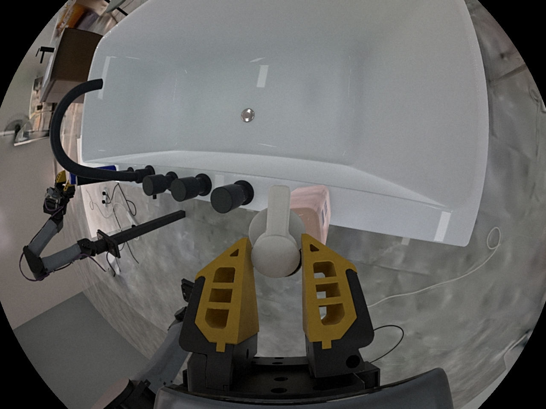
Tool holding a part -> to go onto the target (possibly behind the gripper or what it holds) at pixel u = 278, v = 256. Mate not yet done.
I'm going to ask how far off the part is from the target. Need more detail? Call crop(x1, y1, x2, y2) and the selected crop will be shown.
crop(170, 130, 330, 290)
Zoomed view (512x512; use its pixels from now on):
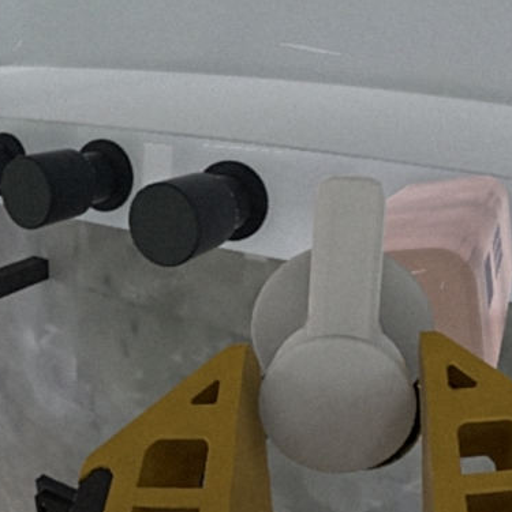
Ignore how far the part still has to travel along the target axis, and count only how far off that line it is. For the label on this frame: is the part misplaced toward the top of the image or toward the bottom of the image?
Top
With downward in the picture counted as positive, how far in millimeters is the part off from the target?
-23.4 mm
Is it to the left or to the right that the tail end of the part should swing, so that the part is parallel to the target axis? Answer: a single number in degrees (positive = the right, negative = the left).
-16
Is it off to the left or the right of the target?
right
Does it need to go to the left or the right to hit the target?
left
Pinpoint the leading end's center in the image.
(342, 331)
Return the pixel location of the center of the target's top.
(346, 404)
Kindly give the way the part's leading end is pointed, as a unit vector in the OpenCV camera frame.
[0.05, -0.23, 0.97]
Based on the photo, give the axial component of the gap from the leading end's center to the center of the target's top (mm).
8.0 mm
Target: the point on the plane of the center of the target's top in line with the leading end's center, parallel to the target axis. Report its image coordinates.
(352, 319)
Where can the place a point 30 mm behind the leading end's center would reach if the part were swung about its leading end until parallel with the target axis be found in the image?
(294, 386)
